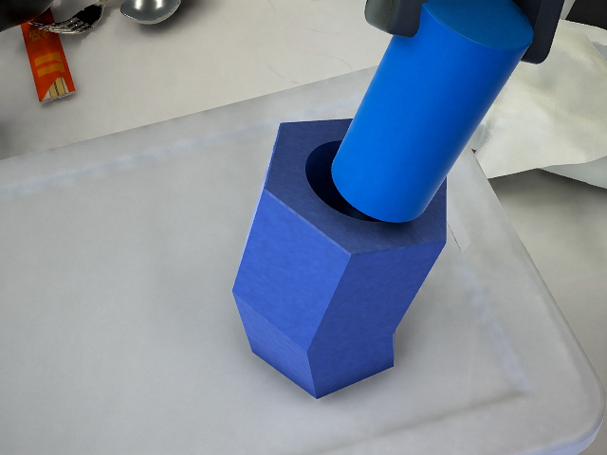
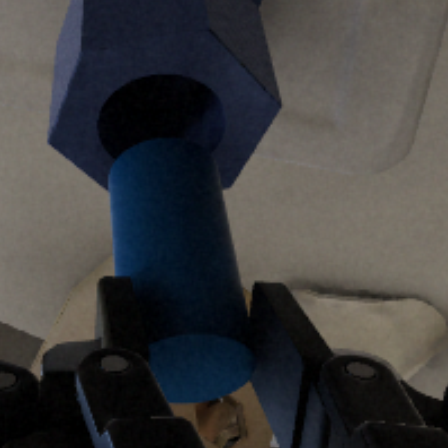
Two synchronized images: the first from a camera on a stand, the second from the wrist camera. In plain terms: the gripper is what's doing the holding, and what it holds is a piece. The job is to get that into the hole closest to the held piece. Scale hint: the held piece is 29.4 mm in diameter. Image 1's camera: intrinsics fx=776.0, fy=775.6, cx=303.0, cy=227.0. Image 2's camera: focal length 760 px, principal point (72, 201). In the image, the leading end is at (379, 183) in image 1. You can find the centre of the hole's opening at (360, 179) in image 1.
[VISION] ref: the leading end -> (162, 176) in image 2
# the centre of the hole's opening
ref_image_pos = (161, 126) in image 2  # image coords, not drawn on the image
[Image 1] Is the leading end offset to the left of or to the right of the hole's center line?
Right
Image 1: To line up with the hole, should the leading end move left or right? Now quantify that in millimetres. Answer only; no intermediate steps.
6 mm left
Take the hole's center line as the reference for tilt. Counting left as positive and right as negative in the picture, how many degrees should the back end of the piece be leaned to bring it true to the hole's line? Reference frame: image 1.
4°
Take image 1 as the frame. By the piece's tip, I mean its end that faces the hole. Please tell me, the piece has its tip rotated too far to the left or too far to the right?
Too far to the left.
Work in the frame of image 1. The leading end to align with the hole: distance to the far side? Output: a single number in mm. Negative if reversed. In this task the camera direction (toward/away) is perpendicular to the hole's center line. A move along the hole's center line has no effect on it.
9
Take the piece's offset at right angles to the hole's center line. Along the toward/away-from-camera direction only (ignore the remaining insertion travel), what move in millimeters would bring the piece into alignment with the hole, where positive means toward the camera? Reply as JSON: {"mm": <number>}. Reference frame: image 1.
{"mm": -9}
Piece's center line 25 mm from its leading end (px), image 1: (415, 118)
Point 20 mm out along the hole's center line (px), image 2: (164, 178)
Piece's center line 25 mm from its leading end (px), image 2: (172, 249)
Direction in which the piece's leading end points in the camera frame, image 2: [-0.02, -0.73, 0.68]
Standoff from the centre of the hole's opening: 9 mm
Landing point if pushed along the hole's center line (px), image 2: (161, 155)
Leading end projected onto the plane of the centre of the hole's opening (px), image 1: (370, 204)
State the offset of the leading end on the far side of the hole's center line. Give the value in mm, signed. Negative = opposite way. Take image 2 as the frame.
10
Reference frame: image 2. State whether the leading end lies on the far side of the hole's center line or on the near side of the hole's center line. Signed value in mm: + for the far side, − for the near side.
10
